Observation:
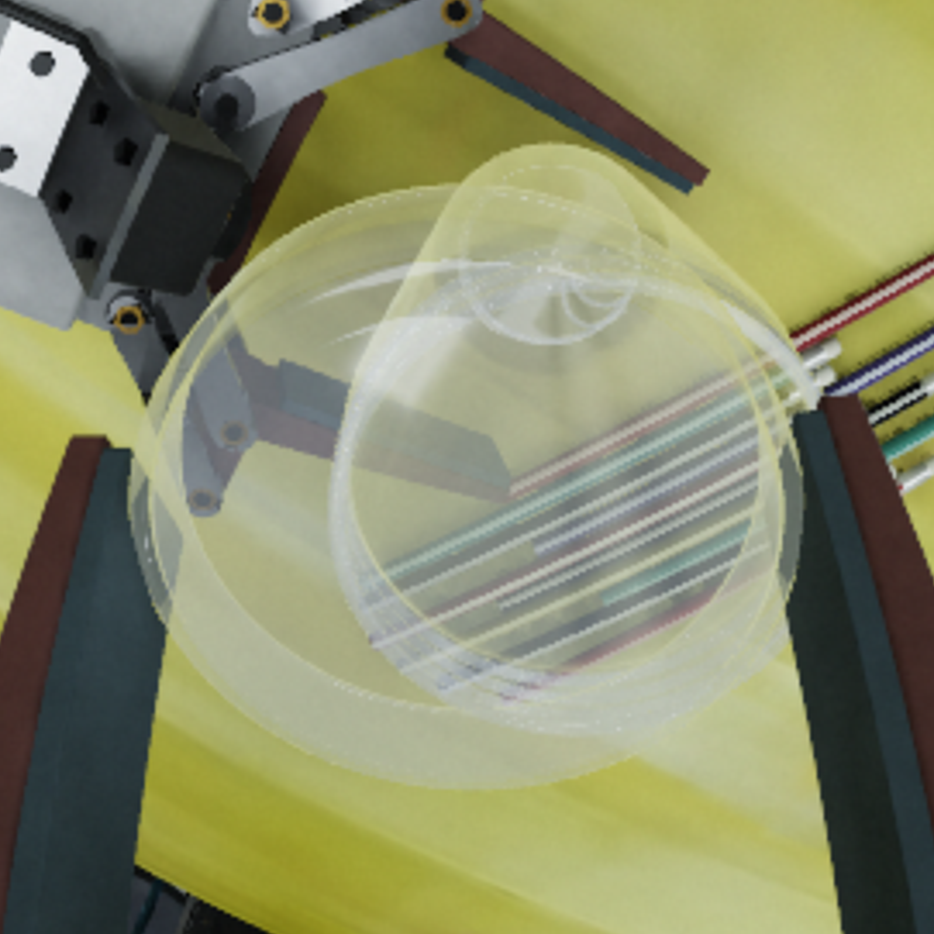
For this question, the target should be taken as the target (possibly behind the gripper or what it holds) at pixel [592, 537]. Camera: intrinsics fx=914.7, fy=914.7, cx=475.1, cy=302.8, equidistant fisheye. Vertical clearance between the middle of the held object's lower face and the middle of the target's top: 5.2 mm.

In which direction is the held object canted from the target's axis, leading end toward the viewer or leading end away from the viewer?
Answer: Toward
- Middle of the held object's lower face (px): [467, 494]
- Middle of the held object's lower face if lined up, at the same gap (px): [595, 558]

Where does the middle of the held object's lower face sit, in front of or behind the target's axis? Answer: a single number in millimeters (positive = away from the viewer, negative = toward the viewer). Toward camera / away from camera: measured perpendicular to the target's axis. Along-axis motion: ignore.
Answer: -8.8

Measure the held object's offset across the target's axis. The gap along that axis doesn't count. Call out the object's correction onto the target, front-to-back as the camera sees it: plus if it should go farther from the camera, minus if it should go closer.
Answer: +8.8 mm
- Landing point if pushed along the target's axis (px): [470, 475]
